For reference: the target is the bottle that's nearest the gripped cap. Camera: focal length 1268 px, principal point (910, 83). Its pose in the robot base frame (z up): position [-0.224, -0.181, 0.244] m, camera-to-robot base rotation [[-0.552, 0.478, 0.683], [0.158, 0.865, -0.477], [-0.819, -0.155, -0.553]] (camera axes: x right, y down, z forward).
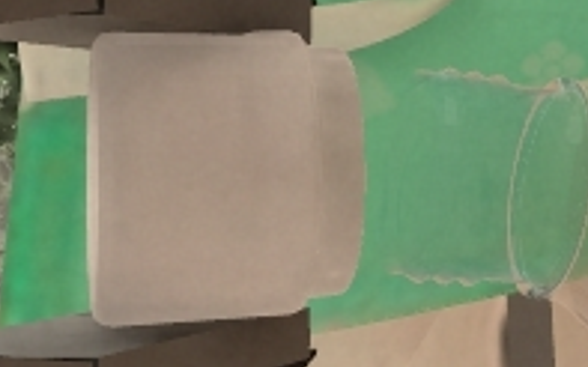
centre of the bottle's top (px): (421, 172)
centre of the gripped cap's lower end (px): (339, 170)
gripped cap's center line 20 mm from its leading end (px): (141, 176)
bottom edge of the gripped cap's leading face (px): (339, 294)
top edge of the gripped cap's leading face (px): (339, 46)
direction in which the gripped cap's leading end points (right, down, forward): [0.82, 0.00, 0.57]
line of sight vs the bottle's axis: 77 degrees
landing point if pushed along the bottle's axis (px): (426, 179)
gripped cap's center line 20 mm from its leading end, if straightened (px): (143, 148)
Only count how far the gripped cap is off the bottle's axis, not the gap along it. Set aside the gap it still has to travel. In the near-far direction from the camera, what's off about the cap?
It's too near the camera.
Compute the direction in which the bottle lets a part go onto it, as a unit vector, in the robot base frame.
[0.00, 0.00, -1.00]
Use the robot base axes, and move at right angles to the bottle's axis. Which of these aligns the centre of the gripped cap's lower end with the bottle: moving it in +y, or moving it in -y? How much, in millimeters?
-y, 2.0 mm
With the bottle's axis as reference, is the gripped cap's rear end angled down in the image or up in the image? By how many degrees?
down, 9 degrees
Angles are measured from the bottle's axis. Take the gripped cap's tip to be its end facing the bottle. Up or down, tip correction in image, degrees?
Down 9°
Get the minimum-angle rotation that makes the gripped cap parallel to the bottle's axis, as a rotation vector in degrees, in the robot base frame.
[8, -4, 0]
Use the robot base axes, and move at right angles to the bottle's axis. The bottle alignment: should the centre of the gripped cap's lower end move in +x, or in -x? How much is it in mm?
+x, 2.1 mm
